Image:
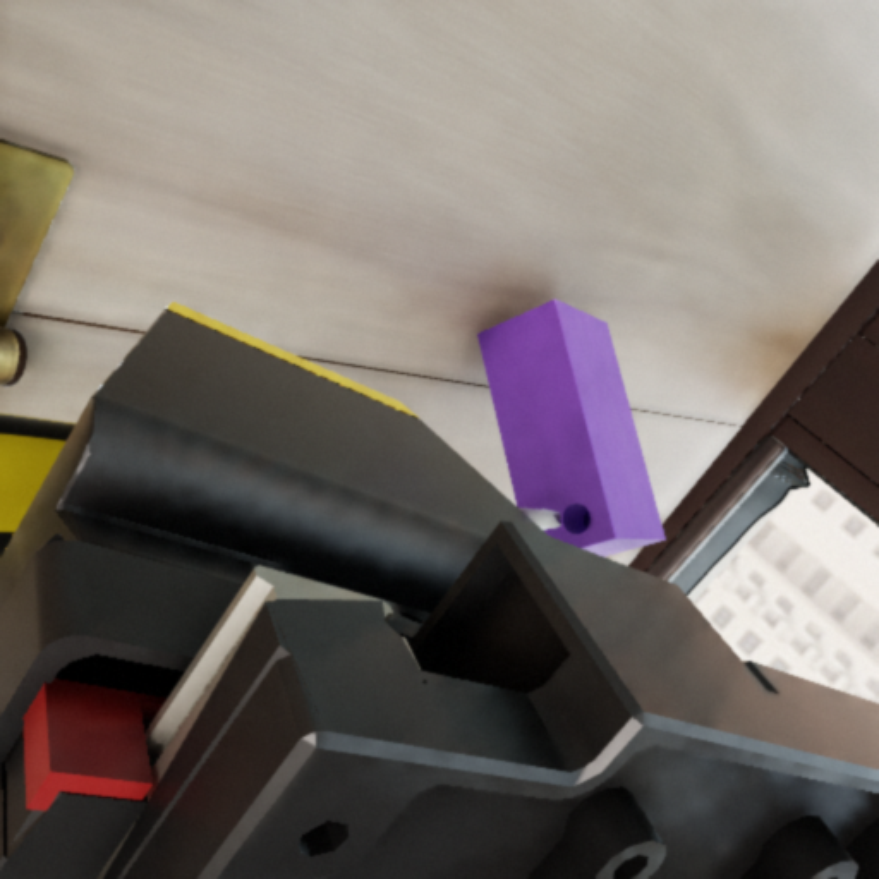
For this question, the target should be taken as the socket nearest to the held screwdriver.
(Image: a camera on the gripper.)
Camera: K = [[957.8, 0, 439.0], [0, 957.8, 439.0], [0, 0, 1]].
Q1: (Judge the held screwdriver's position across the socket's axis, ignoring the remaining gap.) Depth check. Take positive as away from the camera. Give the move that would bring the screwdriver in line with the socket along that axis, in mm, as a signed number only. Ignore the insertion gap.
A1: -1.5
